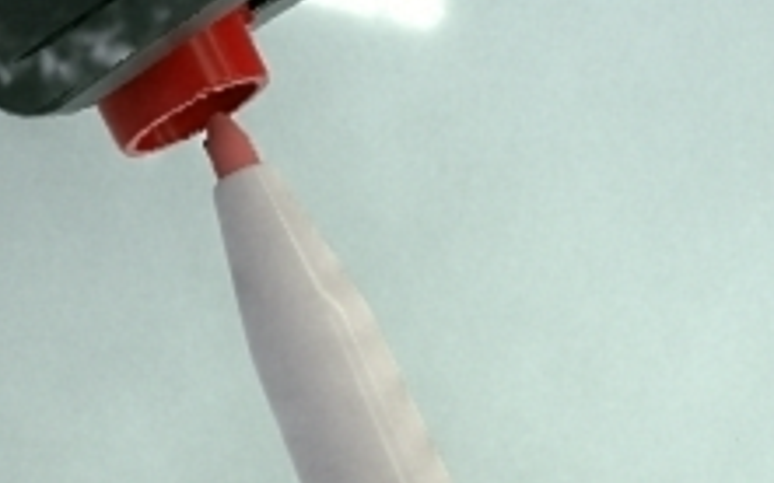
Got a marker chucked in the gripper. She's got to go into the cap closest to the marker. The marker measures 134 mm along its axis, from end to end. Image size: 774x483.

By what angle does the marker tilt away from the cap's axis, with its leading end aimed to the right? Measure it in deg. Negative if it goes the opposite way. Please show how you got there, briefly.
Leading end at (215, 115)
20 mm back along its center line: (341, 408)
If it were straight, that would be at (361, 400)
The difference has a component of 20.9 px to the left
At about 16.14 px/mm, that's 20.9 / 16.14 = 1.3 mm
Its back end leans asin(1.3 / 20) = 4° that way, so its leading end points to the right
Answer: +4

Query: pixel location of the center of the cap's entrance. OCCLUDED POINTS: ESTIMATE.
(196, 117)

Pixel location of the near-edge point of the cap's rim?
(189, 103)

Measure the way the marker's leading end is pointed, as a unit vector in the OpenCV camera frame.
[-0.39, -0.92, 0.06]

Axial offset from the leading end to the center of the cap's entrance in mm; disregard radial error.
0.9 mm

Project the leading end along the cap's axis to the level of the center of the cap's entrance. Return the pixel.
(208, 103)

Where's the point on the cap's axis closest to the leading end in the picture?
(202, 129)
